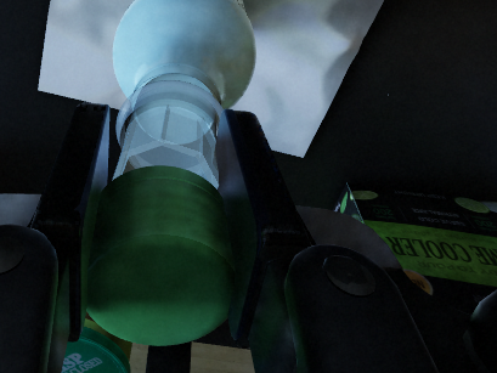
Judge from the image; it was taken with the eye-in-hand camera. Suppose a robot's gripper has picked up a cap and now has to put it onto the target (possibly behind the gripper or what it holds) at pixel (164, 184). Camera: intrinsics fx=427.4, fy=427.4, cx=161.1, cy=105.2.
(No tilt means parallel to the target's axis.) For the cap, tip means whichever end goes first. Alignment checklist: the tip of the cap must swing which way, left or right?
right
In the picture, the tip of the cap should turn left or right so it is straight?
right
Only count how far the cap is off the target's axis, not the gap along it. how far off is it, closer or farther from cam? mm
farther, 5.7 mm
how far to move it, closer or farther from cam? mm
closer, 5.7 mm
